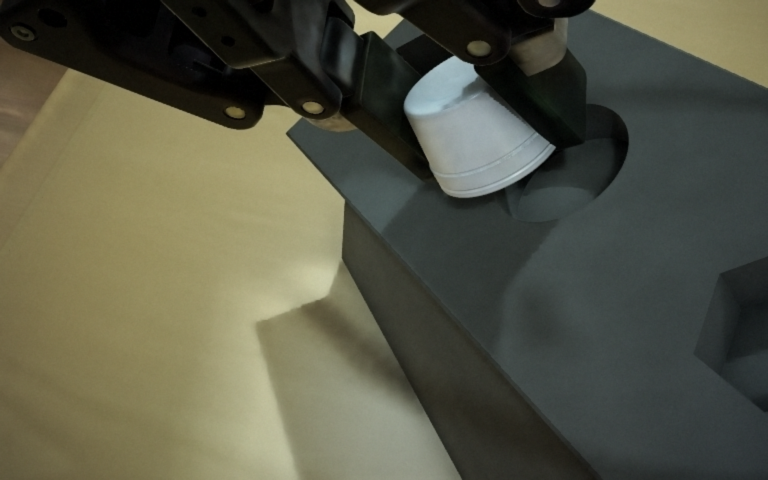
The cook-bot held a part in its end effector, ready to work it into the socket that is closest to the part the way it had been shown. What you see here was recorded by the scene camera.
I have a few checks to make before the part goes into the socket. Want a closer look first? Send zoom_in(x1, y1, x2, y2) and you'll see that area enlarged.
zoom_in(320, 0, 730, 410)
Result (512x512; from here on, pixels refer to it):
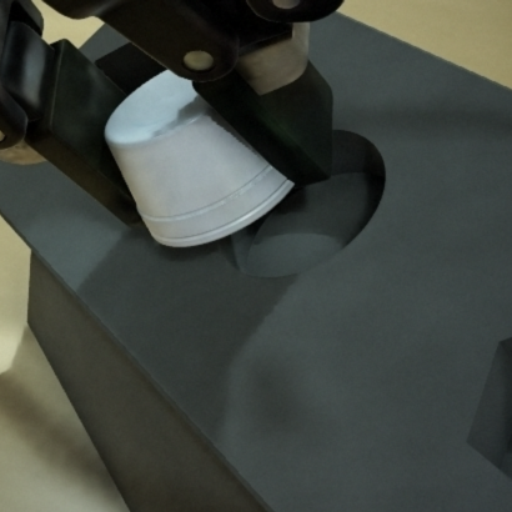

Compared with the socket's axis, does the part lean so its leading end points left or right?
Left

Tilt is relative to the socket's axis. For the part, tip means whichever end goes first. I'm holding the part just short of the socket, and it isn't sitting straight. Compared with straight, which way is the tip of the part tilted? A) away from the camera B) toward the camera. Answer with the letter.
B

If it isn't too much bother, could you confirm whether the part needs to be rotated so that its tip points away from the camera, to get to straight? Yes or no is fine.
Yes

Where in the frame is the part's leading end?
(225, 194)

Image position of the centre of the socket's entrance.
(296, 201)

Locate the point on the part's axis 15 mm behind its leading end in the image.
(190, 131)

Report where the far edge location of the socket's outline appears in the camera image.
(261, 155)

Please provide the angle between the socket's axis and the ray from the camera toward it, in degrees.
48

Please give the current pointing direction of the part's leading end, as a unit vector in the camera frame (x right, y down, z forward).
[0.49, 0.74, 0.45]

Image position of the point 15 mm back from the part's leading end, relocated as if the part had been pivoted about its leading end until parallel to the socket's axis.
(187, 144)

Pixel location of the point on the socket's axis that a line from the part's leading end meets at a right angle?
(274, 169)

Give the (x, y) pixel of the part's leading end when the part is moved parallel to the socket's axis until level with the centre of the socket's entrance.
(248, 224)
